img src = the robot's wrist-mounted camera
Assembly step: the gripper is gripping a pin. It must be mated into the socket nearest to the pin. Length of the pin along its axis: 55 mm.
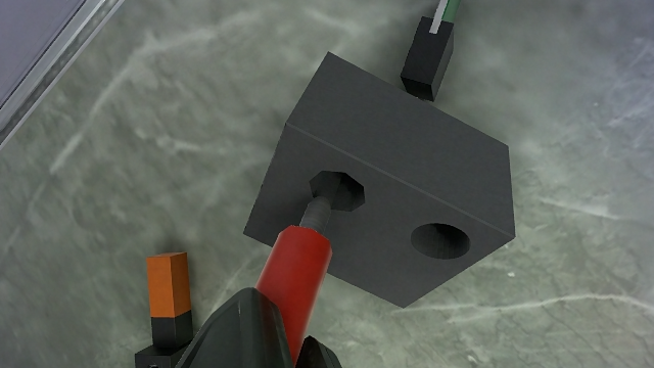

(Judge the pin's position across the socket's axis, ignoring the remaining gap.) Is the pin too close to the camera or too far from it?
Too far
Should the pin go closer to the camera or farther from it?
Closer
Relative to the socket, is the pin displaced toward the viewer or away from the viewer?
Away from the viewer
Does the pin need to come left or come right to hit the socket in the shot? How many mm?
Right, 2.6 mm
